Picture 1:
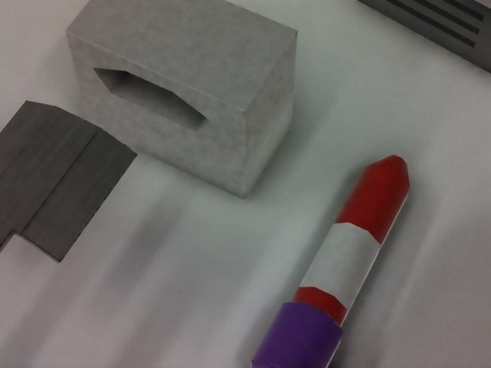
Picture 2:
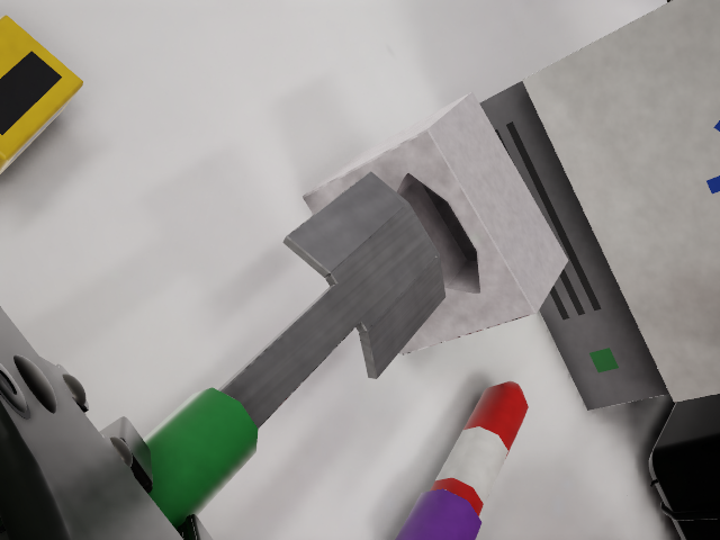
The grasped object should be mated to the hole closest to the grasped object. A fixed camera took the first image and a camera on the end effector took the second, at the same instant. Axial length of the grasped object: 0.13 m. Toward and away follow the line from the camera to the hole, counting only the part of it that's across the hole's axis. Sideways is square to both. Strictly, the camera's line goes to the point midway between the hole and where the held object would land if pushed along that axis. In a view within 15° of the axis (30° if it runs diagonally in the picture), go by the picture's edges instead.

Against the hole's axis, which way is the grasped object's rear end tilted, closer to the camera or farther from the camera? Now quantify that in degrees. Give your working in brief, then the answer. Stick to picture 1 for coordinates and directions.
If it were straight, the grasped object would be seen about 66° from end-on
It's seen about 67° from end-on
Its rear end leans 67 - 66 = 1° farther from the camera, so its leading end points closer to the camera
Final answer: Farther, 1°
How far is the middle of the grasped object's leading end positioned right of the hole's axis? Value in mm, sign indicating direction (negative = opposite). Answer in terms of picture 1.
-10.7
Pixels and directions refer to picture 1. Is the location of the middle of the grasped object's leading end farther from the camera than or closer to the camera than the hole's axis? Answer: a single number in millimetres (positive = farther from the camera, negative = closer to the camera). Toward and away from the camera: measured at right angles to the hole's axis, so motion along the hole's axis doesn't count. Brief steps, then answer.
Picture 1: leading end at (81, 129), hole at (151, 97)
Picture 2: leading end at (404, 236), hole at (439, 236)
Let g be the gap along the axis, d the offset away from picture 1's camera, and s the offset to the right in picture 1
s ≈ -10.7 mm
In picture 1 it looks 18.9 mm out along the axis: 0.89 g + 0.46 d + 0.01 s = 18.9
In picture 2 it looks -6.5 mm across the axis (right is positive): -0.71 d + 0.7 s = -6.5
Solving: g = 22.1 mm, d = -1.4 mm
Final answer: -1.4
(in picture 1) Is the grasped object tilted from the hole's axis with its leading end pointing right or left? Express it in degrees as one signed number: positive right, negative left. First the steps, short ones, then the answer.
Leading end at (81, 129)
30 mm back along its center line: (20, 210)
If it were straight, that would be at (21, 210)
The difference has a component of 1.1 px left
At about 3.74 px/mm, that's 1.1 / 3.74 = 0.3 mm
Its rear end leans asin(0.3 / 30) = 1° that way, so its leading end points right
Final answer: 1
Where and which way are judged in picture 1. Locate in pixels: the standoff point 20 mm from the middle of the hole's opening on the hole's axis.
(115, 147)
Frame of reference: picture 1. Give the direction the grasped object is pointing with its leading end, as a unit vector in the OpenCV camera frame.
[0.49, -0.76, 0.43]
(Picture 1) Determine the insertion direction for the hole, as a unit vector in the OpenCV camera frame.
[0.47, -0.76, 0.45]
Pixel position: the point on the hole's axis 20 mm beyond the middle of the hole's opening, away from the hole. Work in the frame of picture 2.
(409, 269)
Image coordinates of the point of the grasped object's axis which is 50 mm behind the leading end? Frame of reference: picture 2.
(297, 339)
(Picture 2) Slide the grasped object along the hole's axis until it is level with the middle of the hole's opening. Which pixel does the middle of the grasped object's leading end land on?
(439, 201)
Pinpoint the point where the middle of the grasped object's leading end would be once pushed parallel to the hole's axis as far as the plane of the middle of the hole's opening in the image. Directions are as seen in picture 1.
(122, 74)
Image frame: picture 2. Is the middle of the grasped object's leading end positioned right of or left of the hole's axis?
Left
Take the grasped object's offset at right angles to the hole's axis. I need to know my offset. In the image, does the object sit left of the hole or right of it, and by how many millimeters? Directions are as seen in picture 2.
Left of it, 6.7 mm
